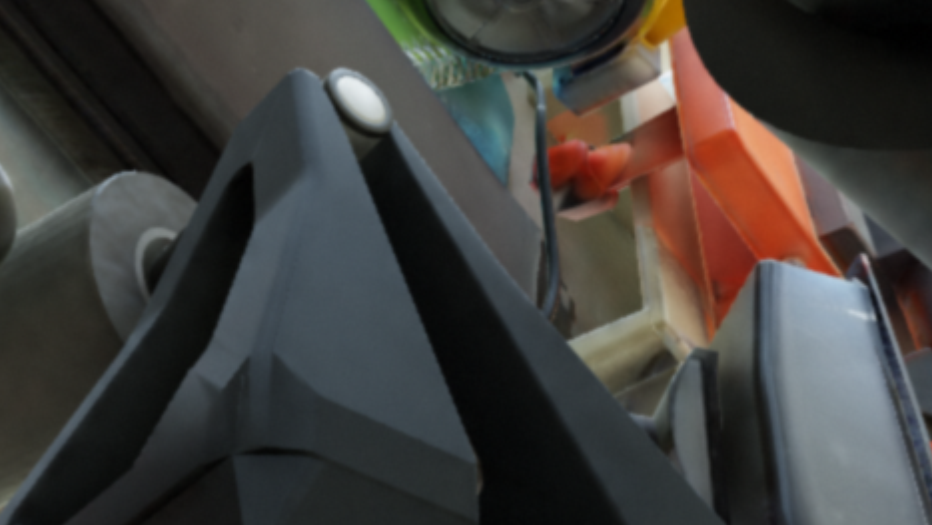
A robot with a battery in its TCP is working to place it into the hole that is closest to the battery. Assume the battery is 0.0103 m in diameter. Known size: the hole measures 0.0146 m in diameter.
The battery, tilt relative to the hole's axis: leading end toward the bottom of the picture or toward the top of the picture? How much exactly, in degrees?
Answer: 14 degrees down
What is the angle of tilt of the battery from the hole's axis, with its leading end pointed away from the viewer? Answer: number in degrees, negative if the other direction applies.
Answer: 9
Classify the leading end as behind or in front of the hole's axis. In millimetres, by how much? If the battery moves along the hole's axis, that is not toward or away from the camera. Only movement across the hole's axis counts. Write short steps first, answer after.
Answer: Leading end at (172, 293), hole at (177, 284)
Gap along the axis ≈ 1.1 mm
Pushed straight in, it lands at (166, 296)
Its miss has a component of 14.5 px toward the viewer
Scale that way ≈ 3.98 px/mm
Offset = 14.5 / 3.98 = 3.6 mm
Answer: 3.6 mm in front
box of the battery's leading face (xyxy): [142, 262, 202, 324]
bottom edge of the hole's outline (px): (199, 330)
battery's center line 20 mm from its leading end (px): (252, 211)
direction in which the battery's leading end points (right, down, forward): [-0.57, 0.64, 0.51]
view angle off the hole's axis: 56 degrees
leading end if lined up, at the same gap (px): (183, 281)
